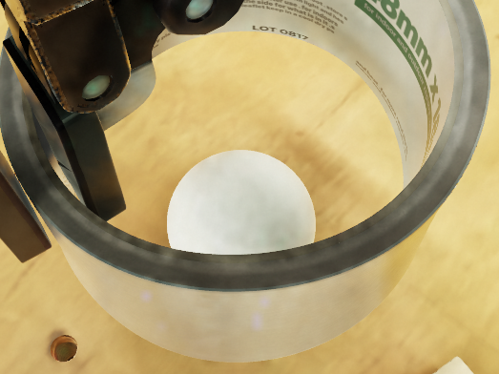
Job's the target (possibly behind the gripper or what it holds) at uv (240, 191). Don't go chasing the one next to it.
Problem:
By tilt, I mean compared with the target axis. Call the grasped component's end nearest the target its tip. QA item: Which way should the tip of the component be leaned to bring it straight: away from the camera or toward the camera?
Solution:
The tip should be leaned 2° toward the camera.
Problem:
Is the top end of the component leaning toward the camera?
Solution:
Yes
